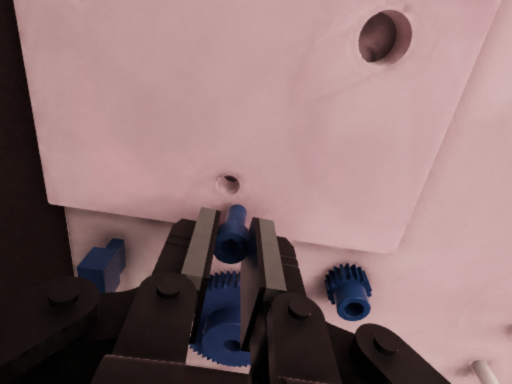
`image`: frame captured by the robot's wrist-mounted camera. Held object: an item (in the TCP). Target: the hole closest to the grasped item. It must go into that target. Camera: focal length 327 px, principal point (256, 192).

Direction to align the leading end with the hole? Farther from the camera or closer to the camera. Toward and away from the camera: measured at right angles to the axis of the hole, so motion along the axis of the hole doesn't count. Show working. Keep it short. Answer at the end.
Leading end at (237, 212), hole at (228, 185)
Gap along the axis ≈ 3.3 mm
Pushed straight in, it lands at (238, 208)
Its miss has a component of 19.9 px farther from the camera
Scale that way ≈ 2.18 px/mm
Offset = 19.9 / 2.18 = 9.1 mm
Answer: Closer

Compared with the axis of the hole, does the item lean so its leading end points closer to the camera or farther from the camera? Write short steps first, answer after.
If it were straight, the item would be seen about 31° from end-on
It's seen about 26° from end-on
Its rear end leans 31 - 26 = 5° closer to the camera, so its leading end points farther from the camera
Answer: Farther
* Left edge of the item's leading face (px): (227, 210)
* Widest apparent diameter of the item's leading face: 19 px
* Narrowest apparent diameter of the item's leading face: 17 px
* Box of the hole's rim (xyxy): [218, 175, 239, 195]
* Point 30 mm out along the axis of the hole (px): (216, 227)
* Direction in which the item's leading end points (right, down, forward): [0.04, -0.38, 0.92]
